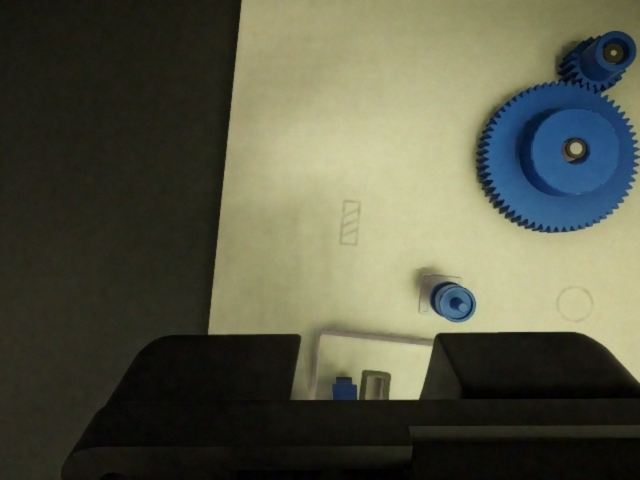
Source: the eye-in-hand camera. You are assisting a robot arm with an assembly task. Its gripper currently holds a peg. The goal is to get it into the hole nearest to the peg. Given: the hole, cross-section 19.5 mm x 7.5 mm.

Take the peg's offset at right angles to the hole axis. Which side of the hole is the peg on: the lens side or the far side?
the lens side
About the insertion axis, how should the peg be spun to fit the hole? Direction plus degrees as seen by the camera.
CW 5°
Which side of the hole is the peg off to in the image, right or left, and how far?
Left, 12.4 mm
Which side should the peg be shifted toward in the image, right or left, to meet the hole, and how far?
Right, 12.4 mm
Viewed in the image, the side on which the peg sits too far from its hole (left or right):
Left
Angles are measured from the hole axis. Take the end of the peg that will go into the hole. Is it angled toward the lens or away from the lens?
Toward the lens
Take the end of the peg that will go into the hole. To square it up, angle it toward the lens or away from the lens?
Away from the lens
